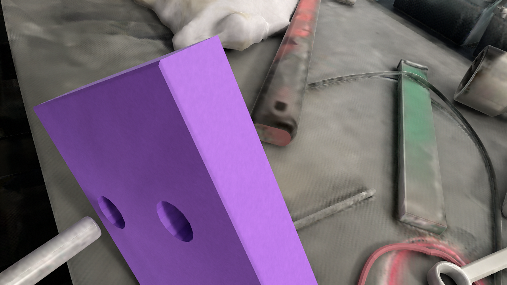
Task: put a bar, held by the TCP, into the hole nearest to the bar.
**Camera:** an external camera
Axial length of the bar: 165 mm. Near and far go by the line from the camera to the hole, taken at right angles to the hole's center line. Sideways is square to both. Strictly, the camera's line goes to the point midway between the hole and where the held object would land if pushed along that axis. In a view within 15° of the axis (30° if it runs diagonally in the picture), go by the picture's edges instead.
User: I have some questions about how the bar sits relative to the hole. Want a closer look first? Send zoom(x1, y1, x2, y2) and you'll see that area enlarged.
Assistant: zoom(0, 95, 190, 285)
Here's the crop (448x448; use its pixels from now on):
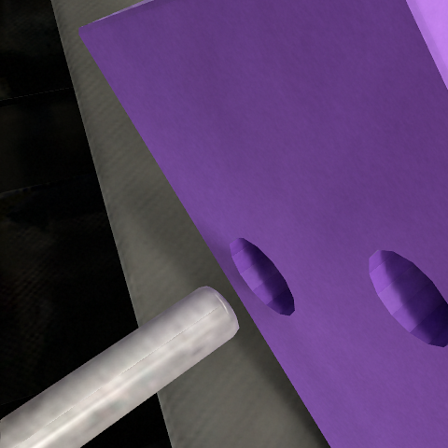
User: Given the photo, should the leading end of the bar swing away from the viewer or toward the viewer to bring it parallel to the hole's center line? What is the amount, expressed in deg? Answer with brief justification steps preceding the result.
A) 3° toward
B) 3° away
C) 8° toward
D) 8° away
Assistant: Leading end at (224, 306)
20 mm back along its center line: (96, 393)
If it were straight, that would be at (100, 397)
The difference has a component of 1.3 px away from the viewer
At about 1.29 px/mm, that's 1.3 / 1.29 = 1.0 mm
Its back end leans asin(1.0 / 20) = 3° that way, so its leading end points toward the viewer
Answer: B
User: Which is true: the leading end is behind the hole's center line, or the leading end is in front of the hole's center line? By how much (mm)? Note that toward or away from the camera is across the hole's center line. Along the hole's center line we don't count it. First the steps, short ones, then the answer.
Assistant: Leading end at (224, 306), hole at (261, 277)
Gap along the axis ≈ 6.0 mm
Pushed straight in, it lands at (257, 282)
Its miss has a component of 7.2 px away from the viewer
Scale that way ≈ 2.23 px/mm
Offset = 7.2 / 2.23 = 3.2 mm
Answer: 3.2 mm behind
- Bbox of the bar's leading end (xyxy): [206, 282, 243, 330]
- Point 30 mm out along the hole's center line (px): (73, 414)
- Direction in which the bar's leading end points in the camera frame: [0.62, -0.46, 0.63]
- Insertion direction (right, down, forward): [0.57, -0.48, 0.67]
